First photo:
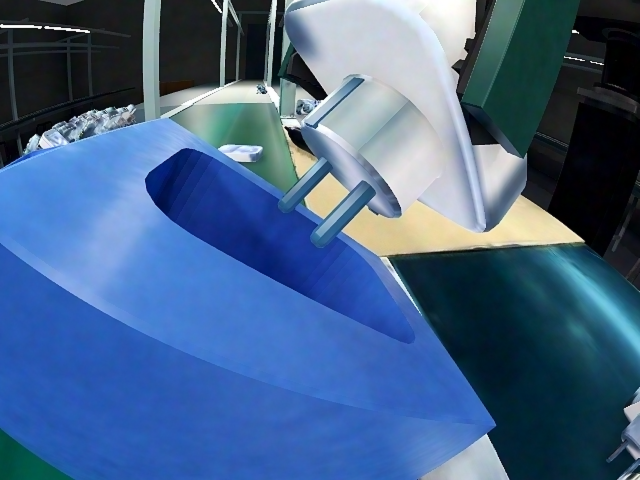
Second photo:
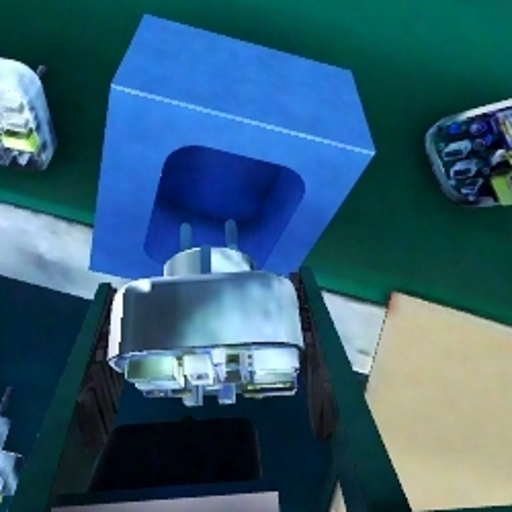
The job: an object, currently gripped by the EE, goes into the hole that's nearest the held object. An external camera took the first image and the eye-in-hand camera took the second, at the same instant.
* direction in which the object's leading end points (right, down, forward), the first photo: [-0.69, 0.72, 0.01]
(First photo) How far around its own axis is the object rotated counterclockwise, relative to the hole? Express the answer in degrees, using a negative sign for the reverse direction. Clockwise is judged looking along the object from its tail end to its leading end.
19
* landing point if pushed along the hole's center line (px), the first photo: (286, 238)
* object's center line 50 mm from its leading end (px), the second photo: (212, 347)
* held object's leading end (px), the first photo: (295, 225)
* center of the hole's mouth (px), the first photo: (295, 237)
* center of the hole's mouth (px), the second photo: (217, 222)
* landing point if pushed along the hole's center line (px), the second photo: (208, 214)
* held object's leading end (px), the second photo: (207, 222)
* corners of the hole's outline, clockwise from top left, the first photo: (122, 192), (191, 142), (364, 255), (429, 354)
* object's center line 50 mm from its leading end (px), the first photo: (418, 101)
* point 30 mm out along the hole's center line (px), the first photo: (363, 152)
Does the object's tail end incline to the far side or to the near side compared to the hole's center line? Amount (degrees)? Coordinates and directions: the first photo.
far side, 13 degrees
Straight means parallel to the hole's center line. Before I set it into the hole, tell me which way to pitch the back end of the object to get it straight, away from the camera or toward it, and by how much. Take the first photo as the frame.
Toward the camera by 13°
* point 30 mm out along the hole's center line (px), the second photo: (211, 282)
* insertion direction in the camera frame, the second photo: [0.08, -0.64, 0.76]
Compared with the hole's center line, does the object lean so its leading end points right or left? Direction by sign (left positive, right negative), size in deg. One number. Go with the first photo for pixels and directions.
6
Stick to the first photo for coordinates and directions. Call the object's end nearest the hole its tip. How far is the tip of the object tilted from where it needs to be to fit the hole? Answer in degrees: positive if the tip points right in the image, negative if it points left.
-6°
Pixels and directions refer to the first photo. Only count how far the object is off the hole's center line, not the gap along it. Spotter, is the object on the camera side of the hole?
Yes
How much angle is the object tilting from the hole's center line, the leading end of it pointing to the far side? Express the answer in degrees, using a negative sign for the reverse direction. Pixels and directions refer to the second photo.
-12
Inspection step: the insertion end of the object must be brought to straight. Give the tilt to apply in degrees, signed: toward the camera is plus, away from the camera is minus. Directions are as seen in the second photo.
-12°
